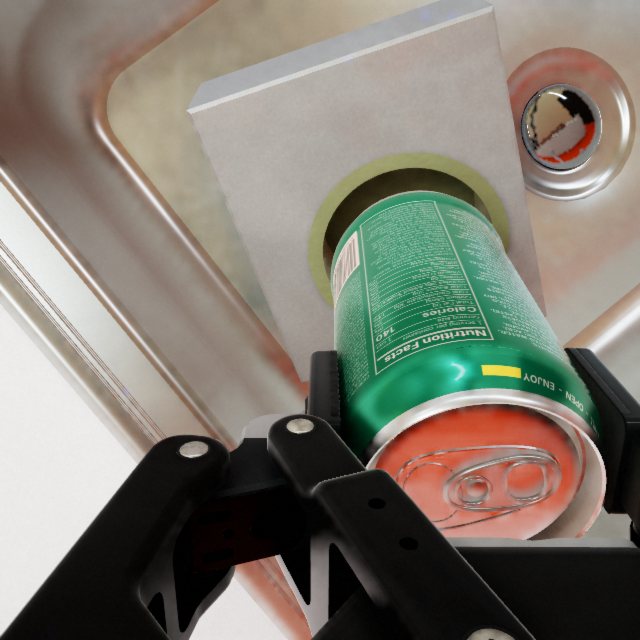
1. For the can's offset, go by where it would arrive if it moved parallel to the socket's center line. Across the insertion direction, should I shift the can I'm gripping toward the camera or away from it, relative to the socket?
I should shift it away from the camera.
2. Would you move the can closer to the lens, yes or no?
No
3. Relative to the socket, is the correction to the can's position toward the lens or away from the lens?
Away from the lens
